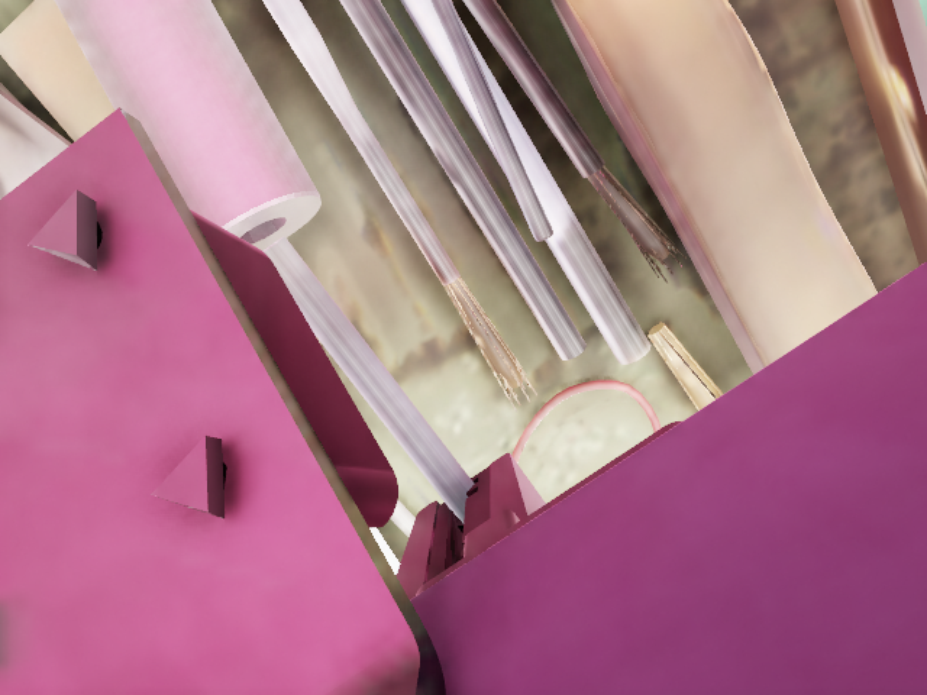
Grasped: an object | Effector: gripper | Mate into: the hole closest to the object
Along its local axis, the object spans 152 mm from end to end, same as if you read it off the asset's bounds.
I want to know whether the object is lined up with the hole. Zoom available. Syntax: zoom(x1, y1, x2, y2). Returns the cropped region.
zoom(190, 190, 440, 440)
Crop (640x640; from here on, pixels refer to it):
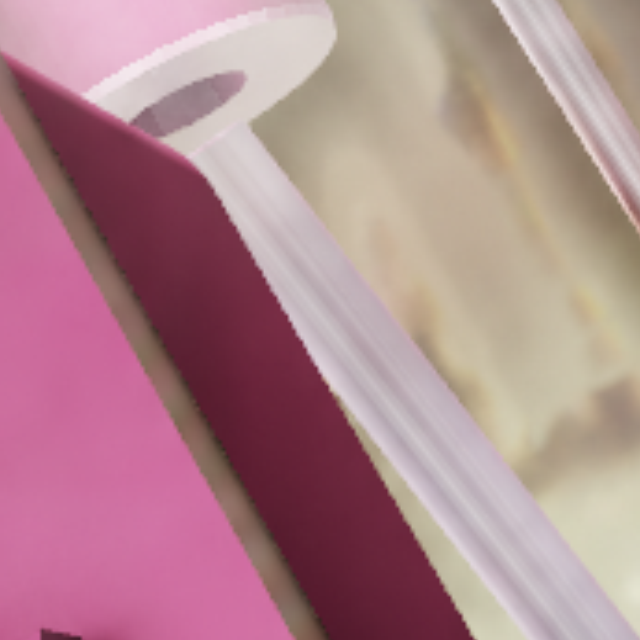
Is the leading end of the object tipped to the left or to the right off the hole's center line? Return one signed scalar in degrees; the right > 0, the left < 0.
-9
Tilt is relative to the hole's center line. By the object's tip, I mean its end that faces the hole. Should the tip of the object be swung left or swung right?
It should be swung right.
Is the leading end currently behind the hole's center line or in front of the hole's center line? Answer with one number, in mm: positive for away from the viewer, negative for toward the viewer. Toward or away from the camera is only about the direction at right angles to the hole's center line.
-1.0
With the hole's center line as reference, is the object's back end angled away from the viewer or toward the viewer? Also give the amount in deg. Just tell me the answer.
away, 18 degrees
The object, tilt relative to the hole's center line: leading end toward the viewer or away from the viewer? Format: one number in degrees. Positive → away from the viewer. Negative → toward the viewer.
-18
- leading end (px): [204, 146]
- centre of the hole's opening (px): [183, 108]
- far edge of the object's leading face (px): [201, 145]
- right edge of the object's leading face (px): [242, 117]
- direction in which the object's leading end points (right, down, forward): [-0.58, -0.78, -0.26]
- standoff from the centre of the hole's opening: 2.5 mm
